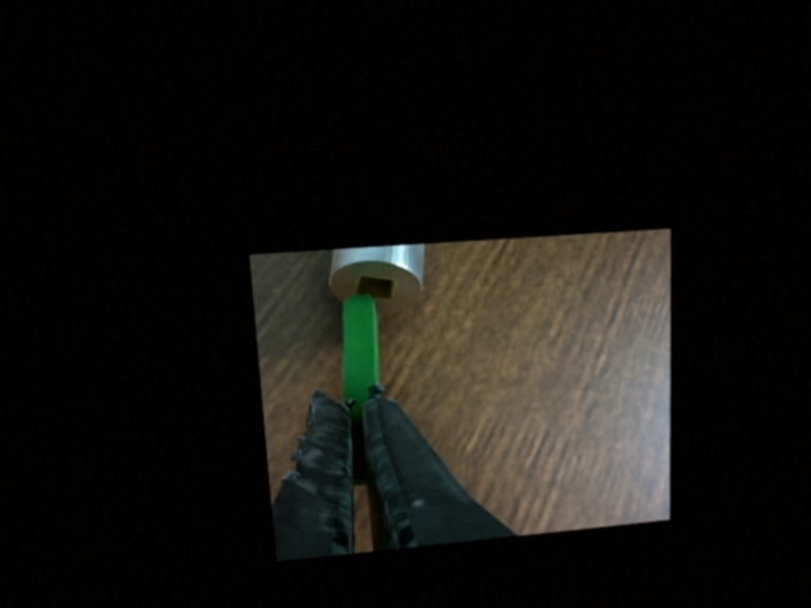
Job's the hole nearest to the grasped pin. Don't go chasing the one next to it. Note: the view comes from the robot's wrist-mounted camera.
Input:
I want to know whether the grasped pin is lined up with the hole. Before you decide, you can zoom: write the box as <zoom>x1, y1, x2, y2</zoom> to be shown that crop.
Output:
<zoom>240, 210, 470, 440</zoom>
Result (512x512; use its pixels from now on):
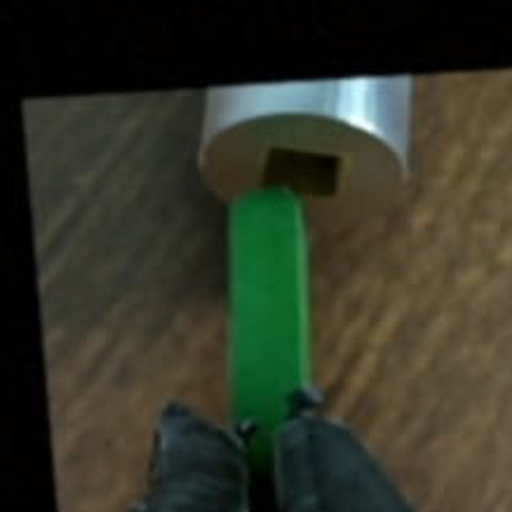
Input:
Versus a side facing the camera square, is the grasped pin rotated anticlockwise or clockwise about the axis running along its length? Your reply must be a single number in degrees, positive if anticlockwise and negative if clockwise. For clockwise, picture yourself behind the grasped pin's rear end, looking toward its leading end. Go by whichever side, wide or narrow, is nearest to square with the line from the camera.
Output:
7
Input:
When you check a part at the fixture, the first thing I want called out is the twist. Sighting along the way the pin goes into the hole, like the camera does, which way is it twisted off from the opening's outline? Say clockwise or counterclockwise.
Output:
counterclockwise
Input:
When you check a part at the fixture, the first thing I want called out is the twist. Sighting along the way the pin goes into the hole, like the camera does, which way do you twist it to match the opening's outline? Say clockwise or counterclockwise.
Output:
clockwise
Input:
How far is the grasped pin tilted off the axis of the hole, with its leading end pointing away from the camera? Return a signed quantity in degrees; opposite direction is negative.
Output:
0
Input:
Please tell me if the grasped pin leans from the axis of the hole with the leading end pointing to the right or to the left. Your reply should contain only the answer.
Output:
left
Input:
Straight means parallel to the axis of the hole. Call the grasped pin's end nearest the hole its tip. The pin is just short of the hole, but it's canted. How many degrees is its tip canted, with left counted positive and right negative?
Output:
+6°
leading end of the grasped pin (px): (266, 199)
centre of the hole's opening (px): (302, 173)
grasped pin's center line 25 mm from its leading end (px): (271, 467)
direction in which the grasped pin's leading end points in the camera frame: [-0.05, -0.84, 0.53]
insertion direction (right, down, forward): [0.05, -0.84, 0.54]
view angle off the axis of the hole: 56°
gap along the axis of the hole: 3.3 mm
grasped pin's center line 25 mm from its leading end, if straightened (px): (240, 466)
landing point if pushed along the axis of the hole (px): (269, 167)
